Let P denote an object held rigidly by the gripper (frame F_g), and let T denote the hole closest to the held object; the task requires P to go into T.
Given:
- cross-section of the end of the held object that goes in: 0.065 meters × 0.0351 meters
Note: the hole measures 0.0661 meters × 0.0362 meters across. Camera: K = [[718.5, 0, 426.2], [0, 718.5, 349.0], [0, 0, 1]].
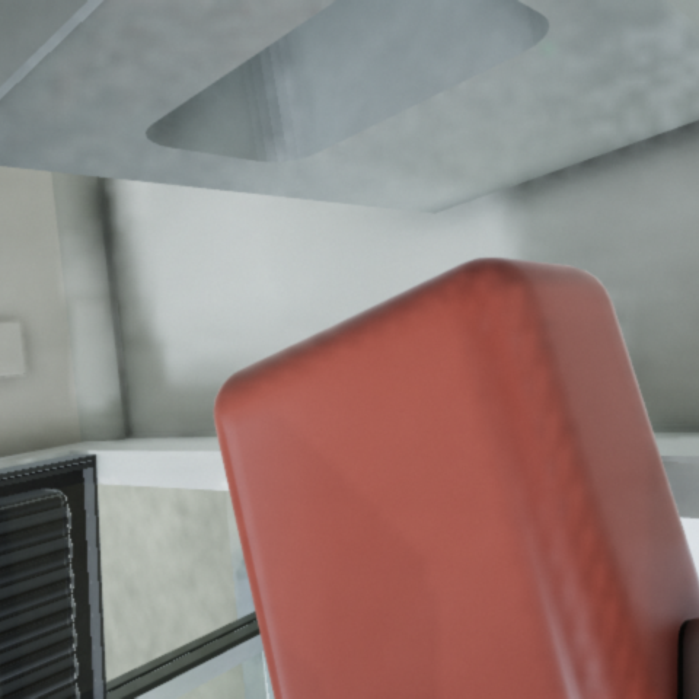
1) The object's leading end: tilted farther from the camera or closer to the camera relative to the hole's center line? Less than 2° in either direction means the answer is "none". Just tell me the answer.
farther

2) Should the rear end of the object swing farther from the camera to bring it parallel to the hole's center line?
yes

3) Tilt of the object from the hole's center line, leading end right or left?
left

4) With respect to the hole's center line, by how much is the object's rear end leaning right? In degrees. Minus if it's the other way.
+4.6

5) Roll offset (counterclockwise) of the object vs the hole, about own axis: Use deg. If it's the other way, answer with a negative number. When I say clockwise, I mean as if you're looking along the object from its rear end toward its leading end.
-0.5
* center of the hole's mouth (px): (335, 88)
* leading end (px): (389, 320)
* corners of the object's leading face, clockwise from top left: (214, 375), (480, 245), (585, 258), (333, 365)
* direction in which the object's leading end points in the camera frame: [-0.25, -0.95, 0.15]
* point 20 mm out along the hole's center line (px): (356, 209)

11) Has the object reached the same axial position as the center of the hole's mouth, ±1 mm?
no
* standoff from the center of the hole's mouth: 38 mm
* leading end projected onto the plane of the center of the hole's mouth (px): (349, 89)
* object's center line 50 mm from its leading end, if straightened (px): (442, 629)
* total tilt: 8.5°
